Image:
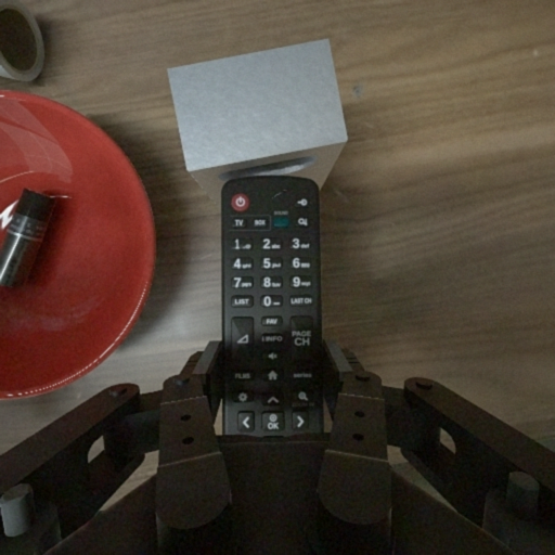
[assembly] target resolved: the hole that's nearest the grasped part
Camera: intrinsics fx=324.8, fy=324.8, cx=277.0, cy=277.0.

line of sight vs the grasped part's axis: 73°
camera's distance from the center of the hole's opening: 16.1 cm
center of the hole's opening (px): (267, 170)
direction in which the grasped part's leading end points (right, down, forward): [-0.01, -1.00, 0.00]
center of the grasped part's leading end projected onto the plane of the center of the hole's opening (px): (268, 169)
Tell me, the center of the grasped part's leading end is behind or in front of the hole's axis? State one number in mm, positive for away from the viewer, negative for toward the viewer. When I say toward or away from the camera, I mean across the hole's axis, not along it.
-2.1
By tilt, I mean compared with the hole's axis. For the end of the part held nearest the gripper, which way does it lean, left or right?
left
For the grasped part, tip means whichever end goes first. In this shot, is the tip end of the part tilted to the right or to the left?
It's tilted to the right.
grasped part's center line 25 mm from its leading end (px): (271, 231)
